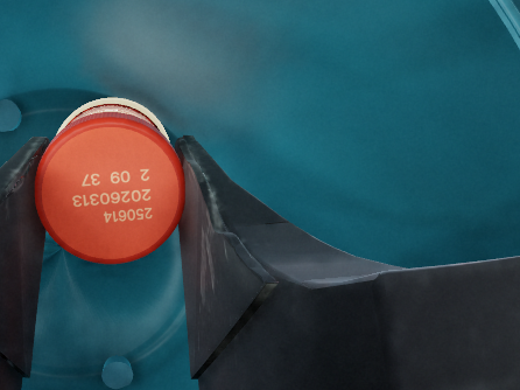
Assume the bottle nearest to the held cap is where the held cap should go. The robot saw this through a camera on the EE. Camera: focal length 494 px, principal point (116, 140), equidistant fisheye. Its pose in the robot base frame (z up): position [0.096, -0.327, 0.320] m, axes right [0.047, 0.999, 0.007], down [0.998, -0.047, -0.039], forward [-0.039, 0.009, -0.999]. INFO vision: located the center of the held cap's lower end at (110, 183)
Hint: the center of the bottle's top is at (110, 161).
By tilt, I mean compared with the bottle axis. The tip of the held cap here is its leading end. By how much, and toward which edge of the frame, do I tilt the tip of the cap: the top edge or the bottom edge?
12° toward the bottom edge
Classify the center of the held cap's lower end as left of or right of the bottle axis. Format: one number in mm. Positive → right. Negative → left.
-0.1
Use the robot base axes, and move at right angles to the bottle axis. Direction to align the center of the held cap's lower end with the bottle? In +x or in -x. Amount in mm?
-x, 6.0 mm
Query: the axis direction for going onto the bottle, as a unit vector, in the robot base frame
[0.00, 0.00, -1.00]
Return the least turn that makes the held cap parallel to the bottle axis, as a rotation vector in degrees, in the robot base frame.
[0, -12, 0]
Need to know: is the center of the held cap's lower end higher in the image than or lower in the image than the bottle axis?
Lower
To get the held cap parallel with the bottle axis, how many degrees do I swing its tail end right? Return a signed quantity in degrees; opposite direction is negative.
-1
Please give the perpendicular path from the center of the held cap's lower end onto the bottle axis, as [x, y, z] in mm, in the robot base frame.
[-6.0, 0.3, 0.0]
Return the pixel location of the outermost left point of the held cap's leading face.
(38, 183)
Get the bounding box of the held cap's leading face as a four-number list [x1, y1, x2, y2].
[38, 111, 181, 250]
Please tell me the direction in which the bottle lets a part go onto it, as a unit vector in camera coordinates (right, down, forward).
[-0.01, 0.04, 1.00]
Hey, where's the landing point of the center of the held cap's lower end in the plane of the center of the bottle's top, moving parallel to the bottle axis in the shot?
(110, 179)
